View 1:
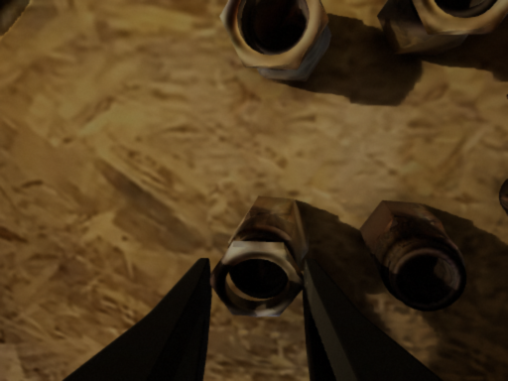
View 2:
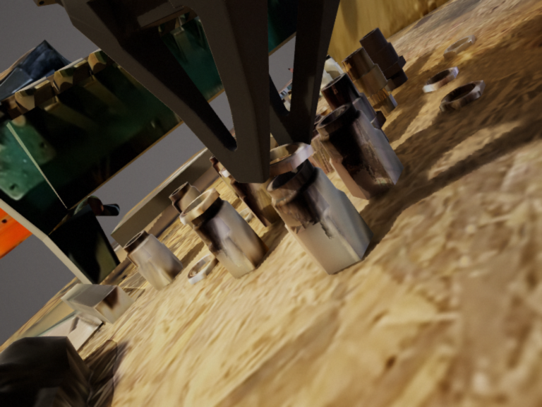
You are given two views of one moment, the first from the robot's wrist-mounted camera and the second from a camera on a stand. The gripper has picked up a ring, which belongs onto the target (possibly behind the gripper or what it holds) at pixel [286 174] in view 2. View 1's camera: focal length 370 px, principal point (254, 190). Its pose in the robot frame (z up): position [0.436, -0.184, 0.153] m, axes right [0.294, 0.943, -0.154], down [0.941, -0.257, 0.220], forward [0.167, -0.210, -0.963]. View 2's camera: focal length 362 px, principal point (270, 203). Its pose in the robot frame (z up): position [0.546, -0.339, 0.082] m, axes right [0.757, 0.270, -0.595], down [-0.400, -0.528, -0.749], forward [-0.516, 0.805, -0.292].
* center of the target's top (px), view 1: (260, 268)
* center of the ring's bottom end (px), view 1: (257, 276)
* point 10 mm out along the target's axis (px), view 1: (255, 283)
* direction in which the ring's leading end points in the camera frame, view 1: [0.02, -0.43, 0.90]
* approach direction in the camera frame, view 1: [0.15, -0.22, 0.96]
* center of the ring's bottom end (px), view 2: (279, 164)
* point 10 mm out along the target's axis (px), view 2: (272, 155)
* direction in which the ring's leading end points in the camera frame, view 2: [0.37, 0.86, 0.36]
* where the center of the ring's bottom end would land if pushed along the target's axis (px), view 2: (286, 174)
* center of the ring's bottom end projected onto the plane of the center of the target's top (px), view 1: (259, 269)
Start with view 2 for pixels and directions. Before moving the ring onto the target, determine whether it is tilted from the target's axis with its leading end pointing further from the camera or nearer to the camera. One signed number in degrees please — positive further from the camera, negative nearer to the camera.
3.4
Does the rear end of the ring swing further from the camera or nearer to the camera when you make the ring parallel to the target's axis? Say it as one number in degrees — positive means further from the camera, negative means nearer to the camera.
3.4
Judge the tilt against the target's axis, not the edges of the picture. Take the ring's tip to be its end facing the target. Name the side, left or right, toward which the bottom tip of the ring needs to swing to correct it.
right
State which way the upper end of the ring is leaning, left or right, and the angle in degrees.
Right, 14.2 degrees
